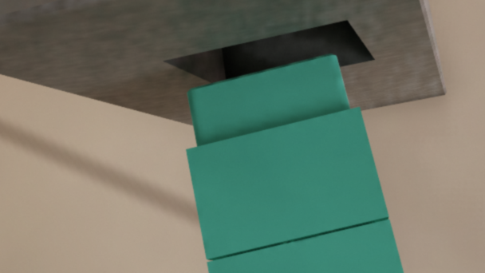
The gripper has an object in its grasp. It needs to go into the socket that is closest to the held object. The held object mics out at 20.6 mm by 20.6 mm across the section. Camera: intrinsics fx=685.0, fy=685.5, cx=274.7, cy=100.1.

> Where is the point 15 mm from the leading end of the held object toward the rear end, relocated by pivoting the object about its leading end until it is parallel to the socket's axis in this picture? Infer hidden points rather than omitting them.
[286, 204]
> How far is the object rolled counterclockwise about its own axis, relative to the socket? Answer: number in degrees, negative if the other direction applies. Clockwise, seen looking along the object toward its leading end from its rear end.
-10
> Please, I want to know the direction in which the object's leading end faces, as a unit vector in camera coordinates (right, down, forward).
[-0.21, -0.94, 0.28]
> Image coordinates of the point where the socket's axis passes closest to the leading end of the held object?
[282, 87]
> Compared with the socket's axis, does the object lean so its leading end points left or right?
left
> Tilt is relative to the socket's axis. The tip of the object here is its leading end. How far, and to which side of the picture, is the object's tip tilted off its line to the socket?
4° to the left
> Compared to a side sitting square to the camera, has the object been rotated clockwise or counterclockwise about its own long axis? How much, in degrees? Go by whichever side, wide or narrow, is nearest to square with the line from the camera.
4 deg counterclockwise
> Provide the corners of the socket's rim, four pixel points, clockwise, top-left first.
[162, 61], [347, 20], [375, 59], [227, 90]
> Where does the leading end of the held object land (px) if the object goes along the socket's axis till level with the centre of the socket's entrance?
[265, 63]
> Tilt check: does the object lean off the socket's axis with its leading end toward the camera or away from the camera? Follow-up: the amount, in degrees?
6 deg away
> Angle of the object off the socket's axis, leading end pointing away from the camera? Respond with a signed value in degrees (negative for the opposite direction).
6
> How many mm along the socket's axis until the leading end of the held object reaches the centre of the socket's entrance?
4 mm
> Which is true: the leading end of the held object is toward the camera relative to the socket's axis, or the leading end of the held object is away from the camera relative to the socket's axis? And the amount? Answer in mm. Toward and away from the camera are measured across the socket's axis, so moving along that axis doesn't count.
1 mm away
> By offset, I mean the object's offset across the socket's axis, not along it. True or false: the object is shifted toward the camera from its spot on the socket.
False
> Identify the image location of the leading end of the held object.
[269, 91]
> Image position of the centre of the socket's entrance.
[278, 60]
